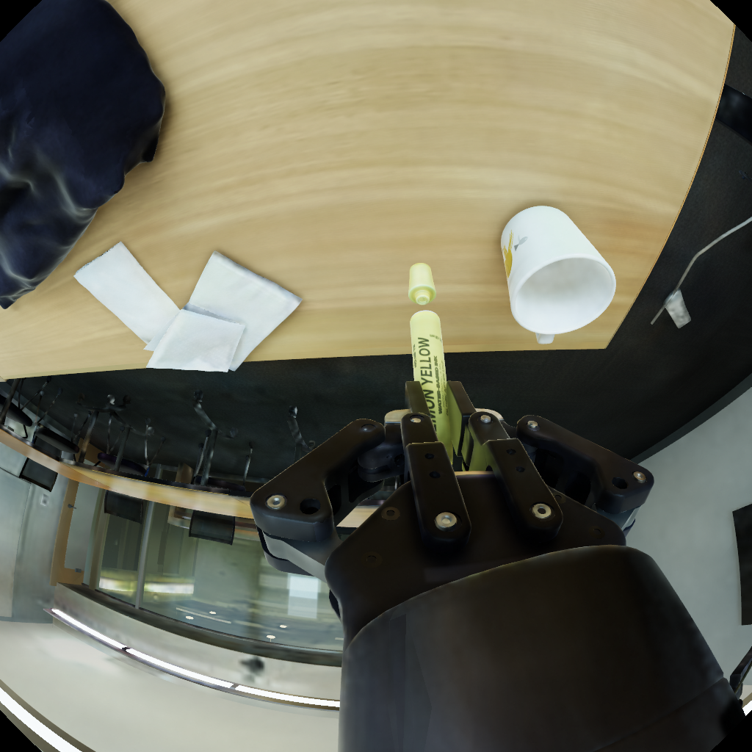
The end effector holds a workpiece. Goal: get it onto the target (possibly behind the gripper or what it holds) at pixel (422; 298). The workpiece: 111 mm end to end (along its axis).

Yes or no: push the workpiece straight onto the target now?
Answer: No. Shift the workpiece 2.5 mm away from the viewer. Then push it straight on.

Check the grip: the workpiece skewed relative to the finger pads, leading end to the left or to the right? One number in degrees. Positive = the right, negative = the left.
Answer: 1

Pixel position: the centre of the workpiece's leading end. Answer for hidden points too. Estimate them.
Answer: (424, 319)

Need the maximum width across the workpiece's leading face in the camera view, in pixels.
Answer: 30

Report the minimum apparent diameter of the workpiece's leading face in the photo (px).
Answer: 20

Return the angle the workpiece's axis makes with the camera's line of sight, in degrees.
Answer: 48

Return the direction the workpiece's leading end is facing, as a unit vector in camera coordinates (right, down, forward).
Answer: [0.01, -0.84, 0.55]

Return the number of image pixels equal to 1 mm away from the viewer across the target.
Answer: 1.1

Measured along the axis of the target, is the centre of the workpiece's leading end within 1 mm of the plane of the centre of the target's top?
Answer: No

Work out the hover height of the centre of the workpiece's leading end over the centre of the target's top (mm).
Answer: 20.6

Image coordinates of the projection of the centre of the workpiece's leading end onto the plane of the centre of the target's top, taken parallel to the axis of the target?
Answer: (422, 296)
